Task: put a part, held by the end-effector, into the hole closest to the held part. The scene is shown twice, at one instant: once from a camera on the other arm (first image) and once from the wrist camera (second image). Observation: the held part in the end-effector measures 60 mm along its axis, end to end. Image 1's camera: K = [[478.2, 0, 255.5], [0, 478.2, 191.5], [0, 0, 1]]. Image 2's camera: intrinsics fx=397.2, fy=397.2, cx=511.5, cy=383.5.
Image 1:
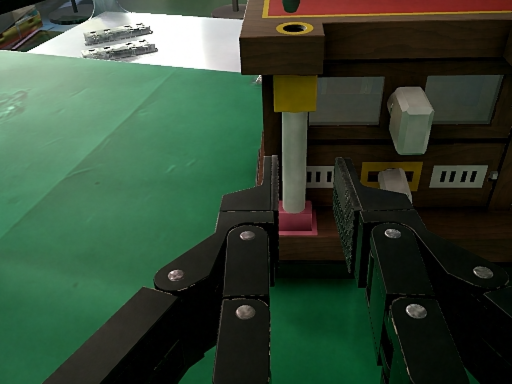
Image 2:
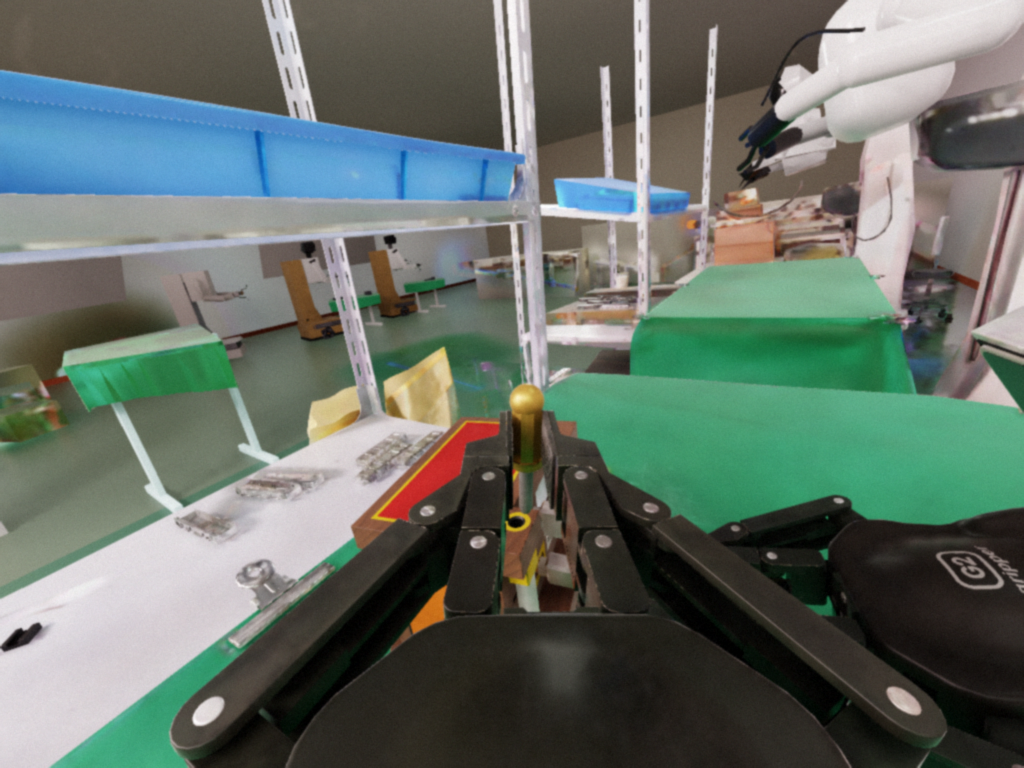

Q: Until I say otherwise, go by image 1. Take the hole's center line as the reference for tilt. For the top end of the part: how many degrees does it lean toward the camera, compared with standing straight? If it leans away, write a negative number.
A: +6°
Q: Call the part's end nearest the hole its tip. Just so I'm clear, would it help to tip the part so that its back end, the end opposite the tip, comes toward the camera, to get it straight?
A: No
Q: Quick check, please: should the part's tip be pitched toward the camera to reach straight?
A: Yes
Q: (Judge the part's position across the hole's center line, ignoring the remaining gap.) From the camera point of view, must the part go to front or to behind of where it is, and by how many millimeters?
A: To behind, 5.8 mm
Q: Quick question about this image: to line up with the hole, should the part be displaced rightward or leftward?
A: It should be displaced rightward.
